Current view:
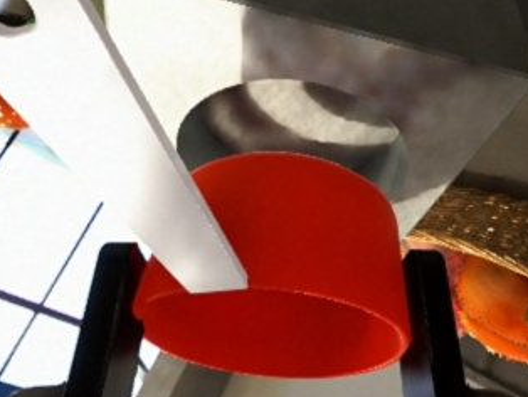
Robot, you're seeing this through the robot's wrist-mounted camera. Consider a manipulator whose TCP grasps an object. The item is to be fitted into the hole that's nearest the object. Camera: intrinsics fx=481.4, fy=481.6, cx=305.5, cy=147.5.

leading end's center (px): (284, 213)
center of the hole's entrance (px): (291, 166)
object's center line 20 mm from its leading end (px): (276, 284)
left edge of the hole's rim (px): (176, 151)
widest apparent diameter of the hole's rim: 234 px
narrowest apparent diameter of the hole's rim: 144 px
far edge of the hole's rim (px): (283, 224)
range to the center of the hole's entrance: 13.2 cm
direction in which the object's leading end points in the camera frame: [0.07, -0.77, 0.63]
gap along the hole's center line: 12 mm
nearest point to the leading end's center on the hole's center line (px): (287, 201)
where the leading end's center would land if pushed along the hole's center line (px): (288, 178)
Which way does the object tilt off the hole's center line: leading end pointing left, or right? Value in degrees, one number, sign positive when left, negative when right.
1
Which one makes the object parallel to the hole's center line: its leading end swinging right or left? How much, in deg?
1 degree right
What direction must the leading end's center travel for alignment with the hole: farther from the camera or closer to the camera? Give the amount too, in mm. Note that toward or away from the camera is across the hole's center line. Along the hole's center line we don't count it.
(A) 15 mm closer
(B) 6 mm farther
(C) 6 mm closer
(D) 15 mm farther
C
